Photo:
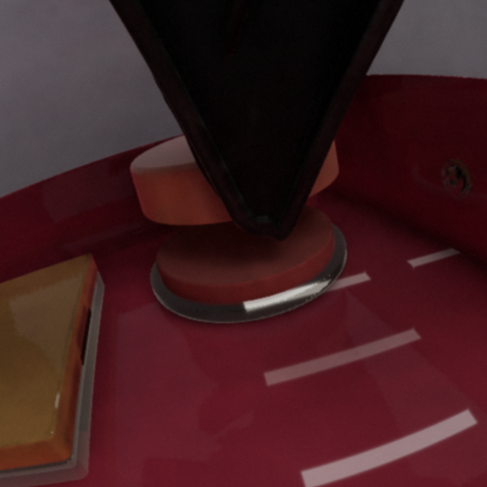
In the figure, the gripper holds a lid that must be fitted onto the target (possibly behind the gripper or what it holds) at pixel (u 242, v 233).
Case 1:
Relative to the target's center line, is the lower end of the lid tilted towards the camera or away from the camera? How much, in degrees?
1° away

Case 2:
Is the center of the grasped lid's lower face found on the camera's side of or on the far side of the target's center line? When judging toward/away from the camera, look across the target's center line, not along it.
Far side

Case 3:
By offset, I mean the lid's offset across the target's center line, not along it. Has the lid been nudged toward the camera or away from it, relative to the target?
Away from it

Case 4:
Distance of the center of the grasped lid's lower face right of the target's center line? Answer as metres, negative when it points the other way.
0.002
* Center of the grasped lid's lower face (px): (238, 181)
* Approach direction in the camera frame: [0.22, 0.85, 0.48]
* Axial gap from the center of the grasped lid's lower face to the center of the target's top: 0.012 m
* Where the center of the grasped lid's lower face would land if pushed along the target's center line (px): (246, 218)
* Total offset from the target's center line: 0.010 m
